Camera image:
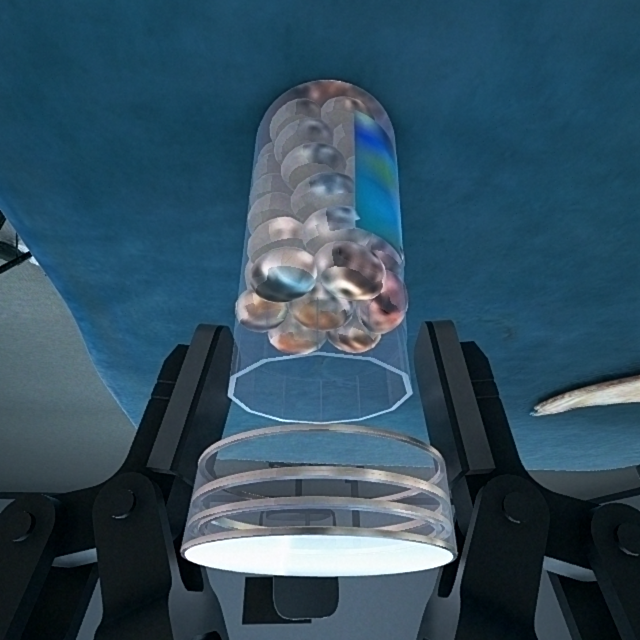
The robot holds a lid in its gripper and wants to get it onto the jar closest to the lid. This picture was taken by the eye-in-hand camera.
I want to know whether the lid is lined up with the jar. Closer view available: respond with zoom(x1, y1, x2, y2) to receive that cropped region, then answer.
zoom(110, 250, 460, 600)
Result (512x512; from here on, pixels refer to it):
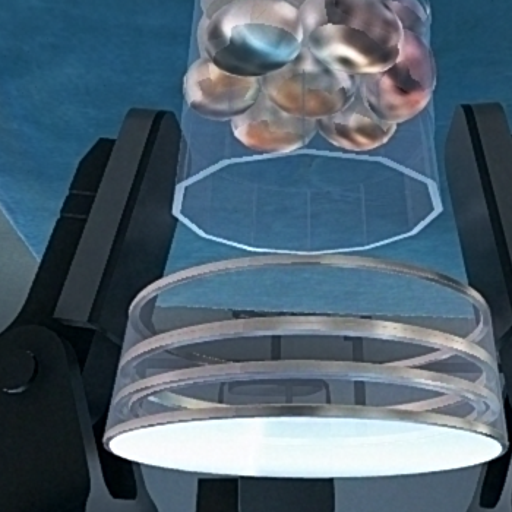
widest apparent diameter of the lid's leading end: 360 px
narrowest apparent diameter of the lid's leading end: 117 px
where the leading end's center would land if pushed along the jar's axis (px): (308, 201)
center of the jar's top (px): (307, 211)
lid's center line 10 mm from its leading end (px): (309, 393)

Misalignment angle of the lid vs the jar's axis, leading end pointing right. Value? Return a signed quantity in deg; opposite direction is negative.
1

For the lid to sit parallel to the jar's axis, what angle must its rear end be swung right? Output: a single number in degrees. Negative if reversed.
1

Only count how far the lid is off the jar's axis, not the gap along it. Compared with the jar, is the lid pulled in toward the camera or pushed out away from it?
Pulled in

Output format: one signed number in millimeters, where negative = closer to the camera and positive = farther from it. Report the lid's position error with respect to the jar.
-5
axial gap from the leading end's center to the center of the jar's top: 21 mm
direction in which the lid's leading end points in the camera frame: [0.01, -0.79, 0.61]

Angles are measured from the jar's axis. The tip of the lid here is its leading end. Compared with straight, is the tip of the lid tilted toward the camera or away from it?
The tip is tilted 5° away from the camera.
